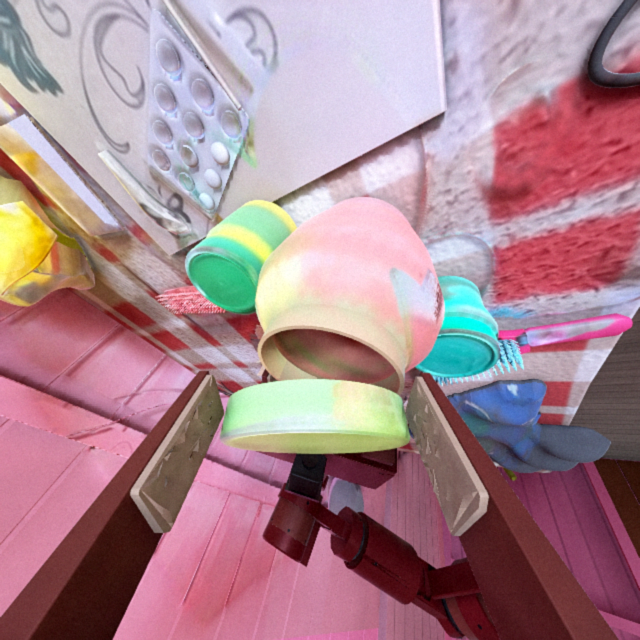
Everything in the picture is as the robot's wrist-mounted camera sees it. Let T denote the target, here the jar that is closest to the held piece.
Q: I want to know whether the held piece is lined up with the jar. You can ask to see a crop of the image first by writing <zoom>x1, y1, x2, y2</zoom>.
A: <zoom>190, 210, 470, 490</zoom>
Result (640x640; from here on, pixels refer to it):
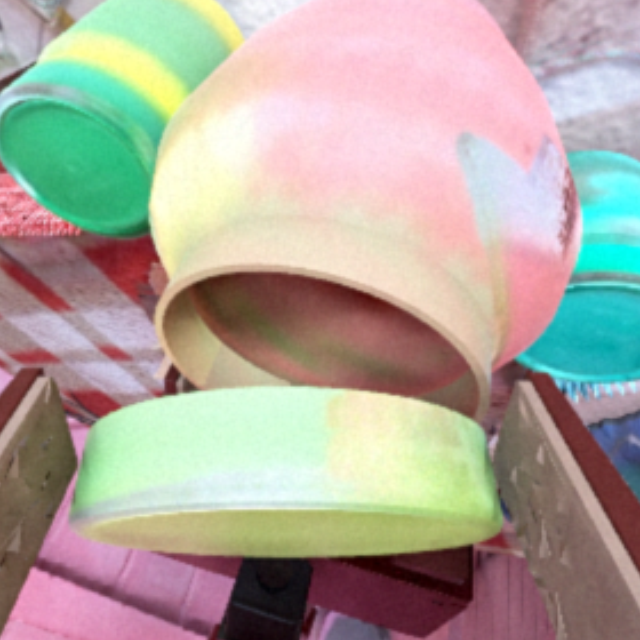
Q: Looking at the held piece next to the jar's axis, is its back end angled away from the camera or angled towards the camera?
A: Away
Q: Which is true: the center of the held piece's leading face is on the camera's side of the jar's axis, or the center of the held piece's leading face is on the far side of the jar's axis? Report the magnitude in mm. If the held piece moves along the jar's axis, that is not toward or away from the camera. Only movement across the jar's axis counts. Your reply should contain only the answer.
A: Far side, 6 mm
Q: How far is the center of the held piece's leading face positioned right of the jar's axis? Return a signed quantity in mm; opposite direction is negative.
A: 0
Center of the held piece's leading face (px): [287, 455]
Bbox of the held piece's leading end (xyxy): [87, 386, 486, 491]
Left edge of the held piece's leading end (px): [92, 451]
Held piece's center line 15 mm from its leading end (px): [286, 532]
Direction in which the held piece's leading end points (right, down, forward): [0.00, -0.81, 0.58]
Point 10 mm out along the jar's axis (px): [300, 416]
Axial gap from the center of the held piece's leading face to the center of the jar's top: 17 mm
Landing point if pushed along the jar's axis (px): [306, 387]
